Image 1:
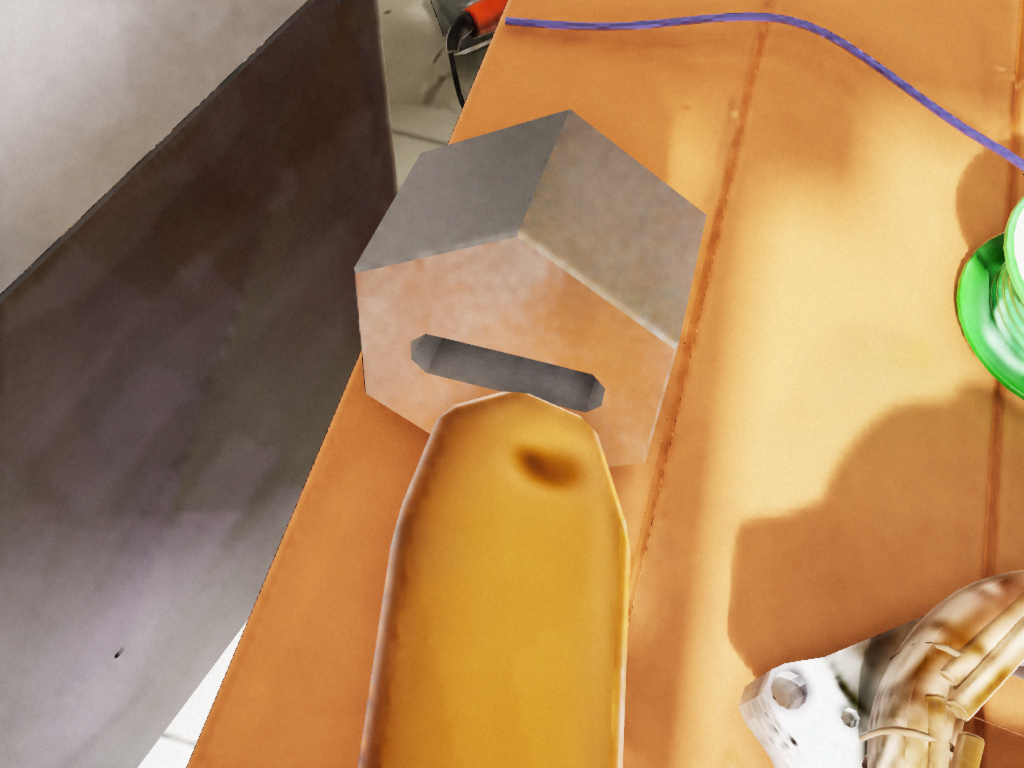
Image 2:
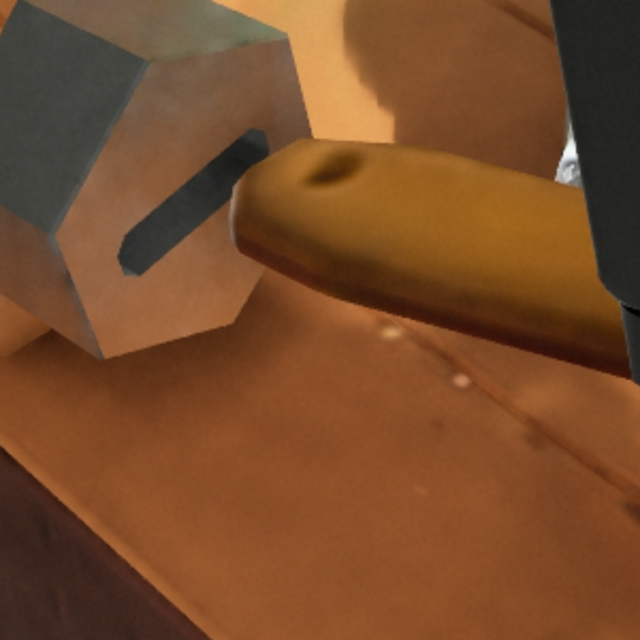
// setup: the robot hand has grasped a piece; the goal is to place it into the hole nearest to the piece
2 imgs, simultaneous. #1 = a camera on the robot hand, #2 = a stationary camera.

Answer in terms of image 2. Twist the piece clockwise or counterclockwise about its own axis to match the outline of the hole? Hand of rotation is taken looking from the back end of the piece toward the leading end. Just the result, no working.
counterclockwise
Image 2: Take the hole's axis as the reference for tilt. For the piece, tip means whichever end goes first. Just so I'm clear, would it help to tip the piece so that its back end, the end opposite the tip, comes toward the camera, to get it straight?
Yes
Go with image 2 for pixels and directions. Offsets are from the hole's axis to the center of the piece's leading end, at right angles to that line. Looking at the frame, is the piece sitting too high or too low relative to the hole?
Too high
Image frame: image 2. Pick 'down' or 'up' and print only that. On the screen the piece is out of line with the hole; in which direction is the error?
up
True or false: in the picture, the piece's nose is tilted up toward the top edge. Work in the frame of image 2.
False
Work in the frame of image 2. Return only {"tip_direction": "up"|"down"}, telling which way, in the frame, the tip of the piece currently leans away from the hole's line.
{"tip_direction": "down"}
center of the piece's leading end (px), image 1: [533, 403]
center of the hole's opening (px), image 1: [505, 373]
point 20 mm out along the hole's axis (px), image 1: [461, 490]
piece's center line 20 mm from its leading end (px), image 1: [515, 536]
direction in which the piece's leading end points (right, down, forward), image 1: [0.11, -0.74, 0.66]
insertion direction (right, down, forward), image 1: [0.26, -0.72, 0.64]
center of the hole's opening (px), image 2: [194, 202]
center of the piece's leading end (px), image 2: [251, 178]
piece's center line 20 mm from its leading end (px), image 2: [378, 218]
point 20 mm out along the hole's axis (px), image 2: [298, 260]
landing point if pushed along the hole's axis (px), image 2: [217, 160]
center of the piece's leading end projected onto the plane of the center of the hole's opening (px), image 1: [545, 366]
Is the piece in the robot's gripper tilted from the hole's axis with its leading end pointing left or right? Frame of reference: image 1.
left
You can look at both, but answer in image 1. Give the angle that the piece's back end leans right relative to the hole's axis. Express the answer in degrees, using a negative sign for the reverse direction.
8.6
